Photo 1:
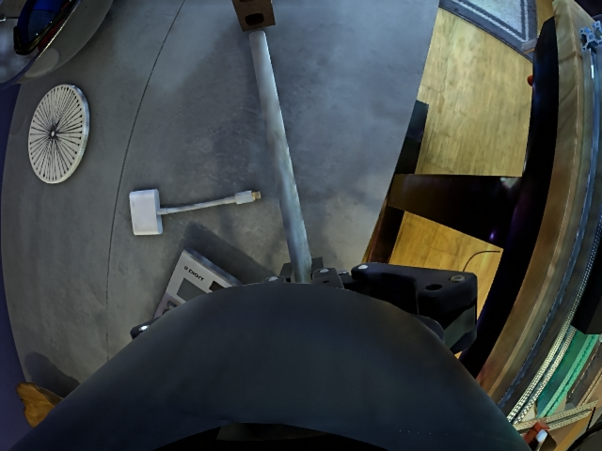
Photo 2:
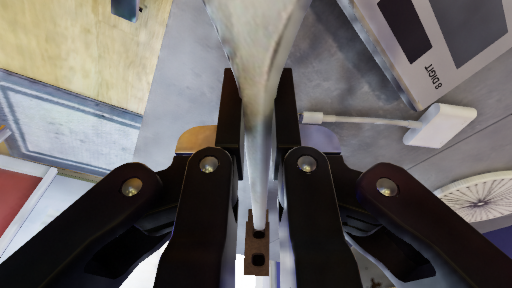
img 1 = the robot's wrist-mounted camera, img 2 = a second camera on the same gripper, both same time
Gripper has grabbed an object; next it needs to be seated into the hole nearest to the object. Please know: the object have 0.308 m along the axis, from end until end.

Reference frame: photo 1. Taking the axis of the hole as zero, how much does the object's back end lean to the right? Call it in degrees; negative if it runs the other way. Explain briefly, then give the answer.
Leading end at (256, 34)
50 mm back along its center line: (268, 95)
If it were straight, that would be at (267, 92)
The difference has a component of 0.8 px to the right
At about 1.64 px/mm, that's 0.8 / 1.64 = 0.5 mm
Its back end leans asin(0.5 / 50) = 1° that way, so its leading end points to the left
So: 1
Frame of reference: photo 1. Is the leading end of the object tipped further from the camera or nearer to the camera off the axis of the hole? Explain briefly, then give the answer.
If it were straight, the object would be seen about 47° from end-on
It's seen about 53° from end-on
Its back end leans 53 - 47 = 6° further from the camera, so its leading end points nearer to the camera
So: nearer
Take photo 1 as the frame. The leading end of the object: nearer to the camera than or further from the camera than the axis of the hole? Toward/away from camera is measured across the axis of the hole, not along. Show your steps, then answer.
Leading end at (256, 34), hole at (254, 19)
Gap along the axis ≈ 10.2 mm
Pushed straight in, it lands at (255, 24)
Its miss has a component of 5.0 px further from the camera
Scale that way ≈ 0.94 px/mm
Offset = 5.0 / 0.94 = 5.3 mm
So: further
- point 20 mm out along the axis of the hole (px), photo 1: (258, 39)
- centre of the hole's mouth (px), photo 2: (258, 232)
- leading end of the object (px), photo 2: (259, 225)
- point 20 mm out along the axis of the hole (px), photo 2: (258, 229)
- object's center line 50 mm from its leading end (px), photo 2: (259, 207)
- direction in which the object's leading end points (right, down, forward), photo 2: [0.02, 0.56, 0.83]
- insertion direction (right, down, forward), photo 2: [0.02, 0.47, 0.88]
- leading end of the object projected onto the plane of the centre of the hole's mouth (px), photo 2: (259, 226)
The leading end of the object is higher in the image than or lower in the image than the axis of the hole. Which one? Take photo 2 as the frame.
higher
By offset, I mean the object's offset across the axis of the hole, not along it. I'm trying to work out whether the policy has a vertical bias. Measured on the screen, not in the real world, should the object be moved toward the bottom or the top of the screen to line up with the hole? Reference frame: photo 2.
Bottom
